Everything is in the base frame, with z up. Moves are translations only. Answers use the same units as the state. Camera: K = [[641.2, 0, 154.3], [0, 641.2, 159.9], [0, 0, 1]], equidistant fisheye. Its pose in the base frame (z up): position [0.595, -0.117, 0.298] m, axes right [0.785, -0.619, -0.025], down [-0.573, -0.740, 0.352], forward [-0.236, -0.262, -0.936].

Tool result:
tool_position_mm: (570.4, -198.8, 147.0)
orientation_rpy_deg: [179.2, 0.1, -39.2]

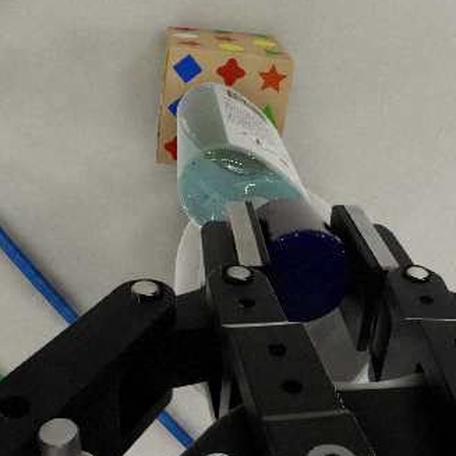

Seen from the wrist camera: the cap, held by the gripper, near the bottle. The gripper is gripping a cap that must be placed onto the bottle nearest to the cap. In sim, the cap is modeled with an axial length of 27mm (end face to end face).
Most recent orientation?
[179.2, 0.1, -39.2]
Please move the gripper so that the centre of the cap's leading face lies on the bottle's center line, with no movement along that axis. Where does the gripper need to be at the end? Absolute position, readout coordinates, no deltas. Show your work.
Now at (570.4, -198.8, 147.0)
Move by (-7.2, 1.4, 0.0)
x: 570.4 - 7.2 = 563.2
y: -198.8 + 1.4 = -197.4
z: 147.0 + 0.0 = 147.0
Final answer: (563.2, -197.4, 147.0)
